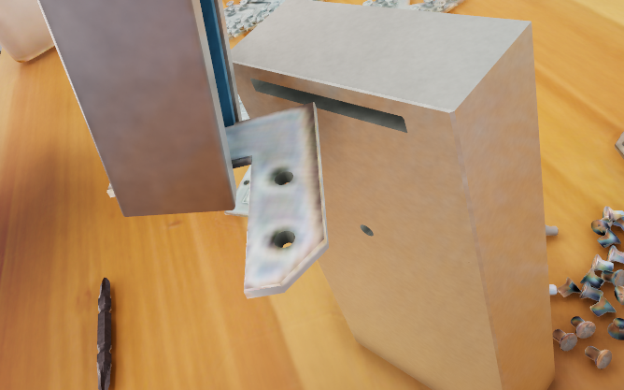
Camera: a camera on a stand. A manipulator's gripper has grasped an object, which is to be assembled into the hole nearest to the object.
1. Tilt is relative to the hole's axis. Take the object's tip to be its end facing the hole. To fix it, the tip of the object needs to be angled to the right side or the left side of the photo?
It needs to be angled to the left side.
